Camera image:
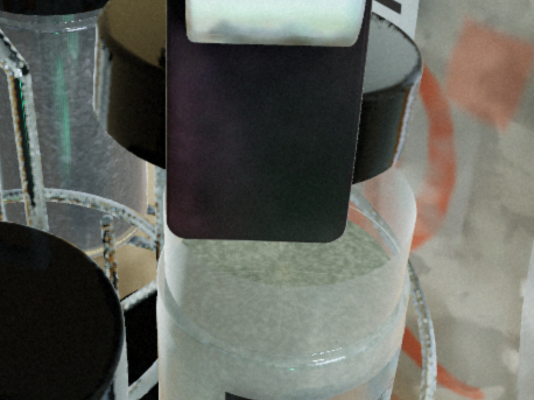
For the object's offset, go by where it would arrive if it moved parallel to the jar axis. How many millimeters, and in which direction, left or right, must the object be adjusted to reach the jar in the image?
7 mm, right
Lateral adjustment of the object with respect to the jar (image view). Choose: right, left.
Right
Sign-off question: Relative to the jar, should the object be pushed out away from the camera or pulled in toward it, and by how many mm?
Out away from the camera, 1 mm
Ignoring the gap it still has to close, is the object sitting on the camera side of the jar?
Yes
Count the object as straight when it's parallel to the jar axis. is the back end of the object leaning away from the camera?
yes
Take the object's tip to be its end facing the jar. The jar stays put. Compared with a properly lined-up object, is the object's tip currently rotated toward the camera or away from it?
The tip is rotated 9.4° toward the camera.
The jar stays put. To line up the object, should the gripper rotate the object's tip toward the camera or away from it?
Rotate the tip 9.4° away from the camera.
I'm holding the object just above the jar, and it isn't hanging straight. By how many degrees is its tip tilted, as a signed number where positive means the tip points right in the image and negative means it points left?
-3.4°
